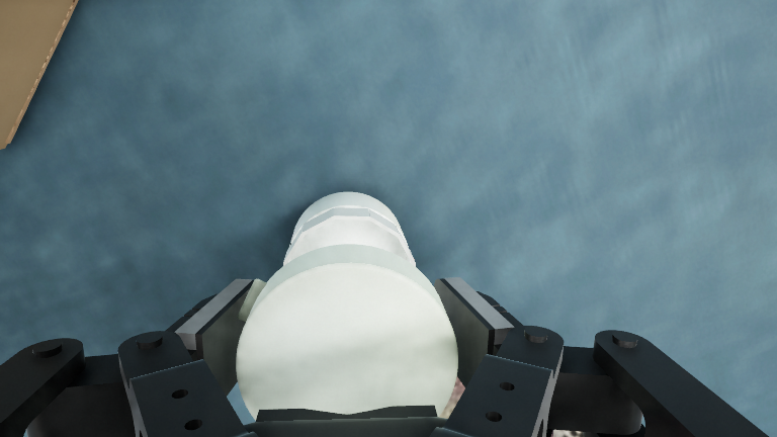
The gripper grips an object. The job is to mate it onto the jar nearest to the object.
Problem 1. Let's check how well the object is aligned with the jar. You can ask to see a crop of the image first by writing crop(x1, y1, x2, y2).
crop(180, 97, 520, 437)
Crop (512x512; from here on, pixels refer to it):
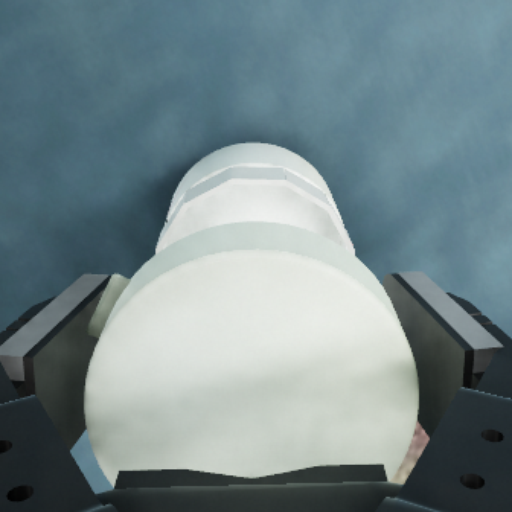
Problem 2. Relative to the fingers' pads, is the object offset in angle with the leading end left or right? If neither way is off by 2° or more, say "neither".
neither
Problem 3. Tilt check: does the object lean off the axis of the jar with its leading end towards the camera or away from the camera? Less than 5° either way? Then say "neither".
neither
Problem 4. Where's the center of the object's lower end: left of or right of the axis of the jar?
Left
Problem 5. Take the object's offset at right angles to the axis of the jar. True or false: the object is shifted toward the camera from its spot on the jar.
True
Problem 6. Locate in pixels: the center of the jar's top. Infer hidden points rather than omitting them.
(256, 275)
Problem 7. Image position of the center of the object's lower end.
(254, 362)
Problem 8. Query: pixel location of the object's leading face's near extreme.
(247, 219)
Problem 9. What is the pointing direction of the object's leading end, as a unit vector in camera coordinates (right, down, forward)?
[-0.07, -0.25, 0.96]
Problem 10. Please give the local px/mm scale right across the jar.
3.9
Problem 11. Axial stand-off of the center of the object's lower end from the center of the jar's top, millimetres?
58.3 mm
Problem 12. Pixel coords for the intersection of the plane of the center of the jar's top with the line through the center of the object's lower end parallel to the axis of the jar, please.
(249, 250)
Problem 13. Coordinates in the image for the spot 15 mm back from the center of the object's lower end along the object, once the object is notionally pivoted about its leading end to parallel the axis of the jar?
(256, 407)
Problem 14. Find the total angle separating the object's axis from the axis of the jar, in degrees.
1°
